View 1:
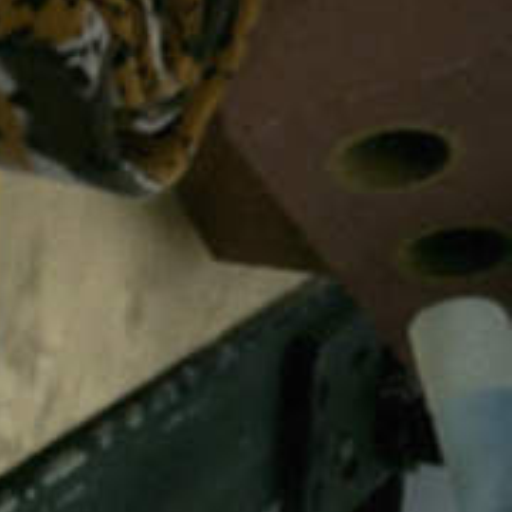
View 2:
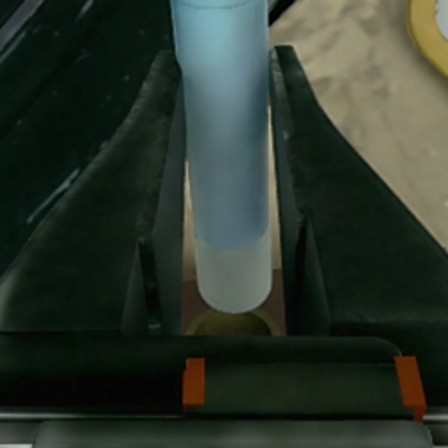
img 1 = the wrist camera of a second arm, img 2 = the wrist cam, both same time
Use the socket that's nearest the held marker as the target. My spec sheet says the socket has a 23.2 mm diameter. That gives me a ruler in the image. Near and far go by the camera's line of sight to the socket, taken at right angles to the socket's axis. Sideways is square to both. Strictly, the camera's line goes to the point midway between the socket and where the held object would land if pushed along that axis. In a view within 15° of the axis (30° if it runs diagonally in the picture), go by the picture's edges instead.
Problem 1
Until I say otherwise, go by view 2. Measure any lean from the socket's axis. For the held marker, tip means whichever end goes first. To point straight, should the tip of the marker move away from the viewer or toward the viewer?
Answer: toward

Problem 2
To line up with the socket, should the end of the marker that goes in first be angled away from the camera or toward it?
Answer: toward

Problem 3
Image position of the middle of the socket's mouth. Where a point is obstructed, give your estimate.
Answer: (232,338)

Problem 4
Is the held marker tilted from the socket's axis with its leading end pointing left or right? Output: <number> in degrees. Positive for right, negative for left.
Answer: -1.3

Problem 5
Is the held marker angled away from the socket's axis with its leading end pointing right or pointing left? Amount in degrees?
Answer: left, 1.3°

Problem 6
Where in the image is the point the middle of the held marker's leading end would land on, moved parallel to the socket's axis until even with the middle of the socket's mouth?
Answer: (239,332)

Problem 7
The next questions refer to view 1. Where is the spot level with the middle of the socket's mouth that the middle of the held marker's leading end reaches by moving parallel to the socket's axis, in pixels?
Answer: (444,251)

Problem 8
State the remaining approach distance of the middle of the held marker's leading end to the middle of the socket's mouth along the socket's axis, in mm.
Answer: 18.7 mm

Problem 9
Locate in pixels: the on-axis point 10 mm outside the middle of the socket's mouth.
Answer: (463,288)

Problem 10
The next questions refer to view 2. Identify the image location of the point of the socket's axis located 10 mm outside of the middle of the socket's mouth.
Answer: (230,315)

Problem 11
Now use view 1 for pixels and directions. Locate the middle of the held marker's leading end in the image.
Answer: (456,318)

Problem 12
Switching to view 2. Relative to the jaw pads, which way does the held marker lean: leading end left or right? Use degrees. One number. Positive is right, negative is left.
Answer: 1.1

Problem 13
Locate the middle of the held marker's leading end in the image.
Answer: (234,287)

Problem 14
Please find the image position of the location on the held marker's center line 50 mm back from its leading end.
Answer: (227,148)

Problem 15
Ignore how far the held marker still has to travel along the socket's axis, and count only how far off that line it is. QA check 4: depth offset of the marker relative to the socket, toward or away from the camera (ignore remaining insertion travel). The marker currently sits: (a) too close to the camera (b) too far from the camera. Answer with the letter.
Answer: b

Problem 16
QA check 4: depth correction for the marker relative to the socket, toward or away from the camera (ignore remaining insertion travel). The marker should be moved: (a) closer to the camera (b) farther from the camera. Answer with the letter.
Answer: a

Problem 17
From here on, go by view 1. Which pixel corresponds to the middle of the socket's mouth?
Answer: (456,253)

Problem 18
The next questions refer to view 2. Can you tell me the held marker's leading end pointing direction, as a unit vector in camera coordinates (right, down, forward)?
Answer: [0.08, 0.77, 0.63]
